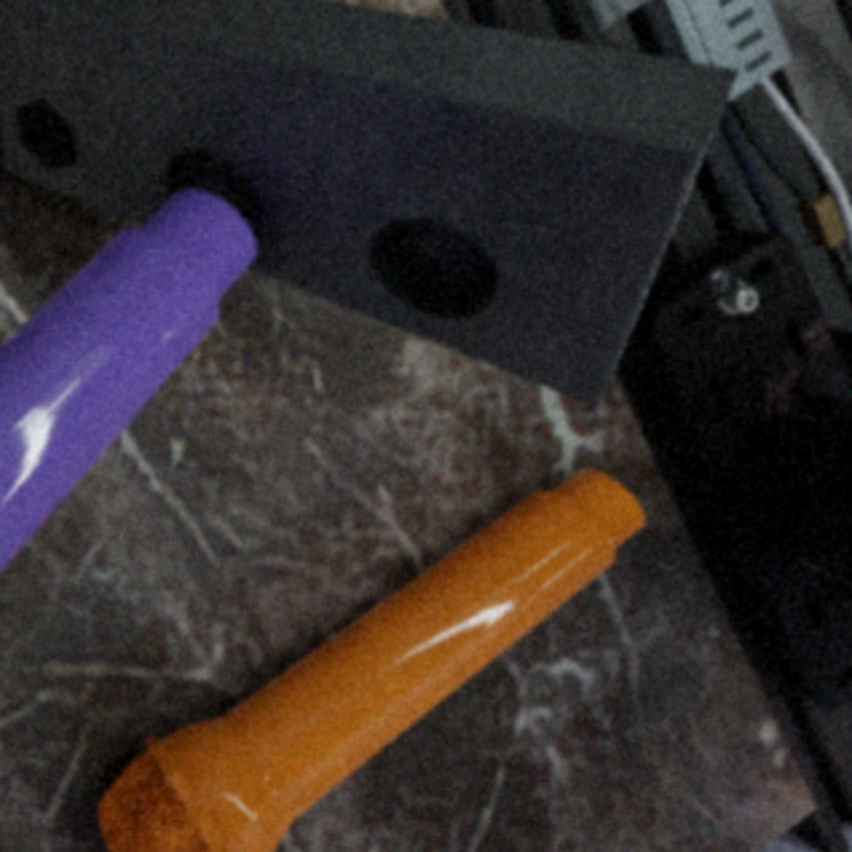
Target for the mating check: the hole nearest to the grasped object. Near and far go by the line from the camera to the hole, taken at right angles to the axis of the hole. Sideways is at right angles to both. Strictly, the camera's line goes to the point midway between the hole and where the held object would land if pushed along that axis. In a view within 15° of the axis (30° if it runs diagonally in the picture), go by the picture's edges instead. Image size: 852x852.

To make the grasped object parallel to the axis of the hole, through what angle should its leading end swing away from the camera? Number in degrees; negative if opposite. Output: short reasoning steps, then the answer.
If it were straight, the grasped object would be seen about 46° from end-on
It's seen about 58° from end-on
Its rear end leans 58 - 46 = 12° farther from the camera, so its leading end points closer to the camera
=> +12
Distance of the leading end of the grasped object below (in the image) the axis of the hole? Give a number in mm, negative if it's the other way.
+7.2
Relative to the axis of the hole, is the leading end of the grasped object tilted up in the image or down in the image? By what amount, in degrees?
Up, 1°
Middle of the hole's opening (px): [208, 191]
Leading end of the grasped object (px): [214, 225]
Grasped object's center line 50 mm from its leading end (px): [88, 357]
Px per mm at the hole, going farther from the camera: 2.7
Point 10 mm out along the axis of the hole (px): [188, 210]
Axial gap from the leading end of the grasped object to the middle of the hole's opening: 8.0 mm
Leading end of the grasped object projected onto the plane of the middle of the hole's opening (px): [230, 209]
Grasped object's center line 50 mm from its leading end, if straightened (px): [99, 340]
